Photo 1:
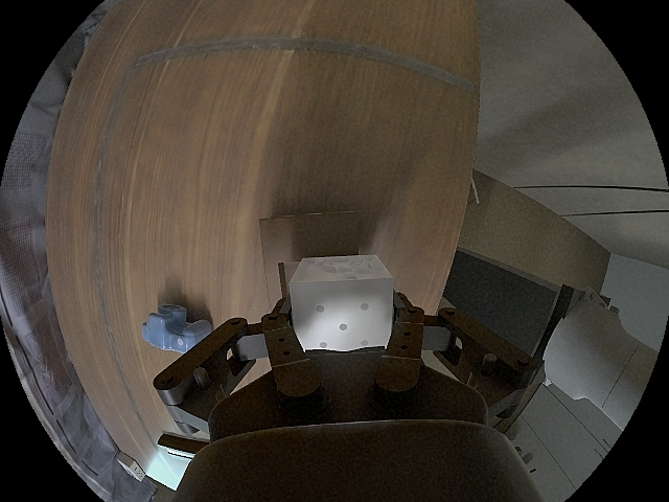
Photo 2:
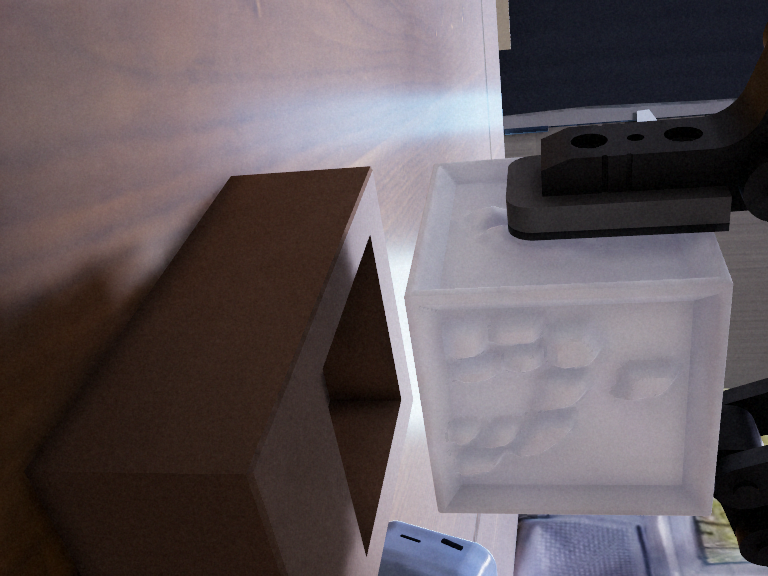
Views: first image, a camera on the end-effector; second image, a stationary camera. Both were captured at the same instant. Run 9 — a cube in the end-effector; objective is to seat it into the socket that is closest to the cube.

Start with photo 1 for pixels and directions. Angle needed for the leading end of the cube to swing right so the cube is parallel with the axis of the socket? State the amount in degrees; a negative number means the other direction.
0

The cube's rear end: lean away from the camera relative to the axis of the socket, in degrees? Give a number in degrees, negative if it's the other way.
+1

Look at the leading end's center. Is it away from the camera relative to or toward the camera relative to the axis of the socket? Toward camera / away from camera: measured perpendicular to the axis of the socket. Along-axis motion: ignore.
Toward

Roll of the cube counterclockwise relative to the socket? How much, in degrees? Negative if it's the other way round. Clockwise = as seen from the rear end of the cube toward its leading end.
-1

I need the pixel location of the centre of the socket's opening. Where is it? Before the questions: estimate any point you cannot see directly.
[313, 292]

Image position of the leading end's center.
[340, 291]

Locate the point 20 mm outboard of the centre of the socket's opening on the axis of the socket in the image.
[311, 302]

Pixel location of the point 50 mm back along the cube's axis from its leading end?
[343, 324]

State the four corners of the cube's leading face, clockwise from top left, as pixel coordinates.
[302, 258], [376, 254], [375, 320], [308, 323]

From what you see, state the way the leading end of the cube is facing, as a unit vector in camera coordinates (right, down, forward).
[0.00, -0.21, 0.98]

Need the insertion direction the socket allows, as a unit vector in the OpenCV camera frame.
[0.00, -0.19, 0.98]

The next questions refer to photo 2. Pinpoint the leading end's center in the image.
[435, 330]

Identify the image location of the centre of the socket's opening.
[368, 389]

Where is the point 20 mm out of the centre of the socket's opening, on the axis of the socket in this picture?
[451, 389]

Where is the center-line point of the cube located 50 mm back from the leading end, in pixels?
[684, 322]

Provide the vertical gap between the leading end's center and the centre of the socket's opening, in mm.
19.8 mm

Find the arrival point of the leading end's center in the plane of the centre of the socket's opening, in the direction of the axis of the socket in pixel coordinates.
[345, 332]

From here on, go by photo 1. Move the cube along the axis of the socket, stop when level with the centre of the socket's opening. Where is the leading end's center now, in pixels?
[340, 282]
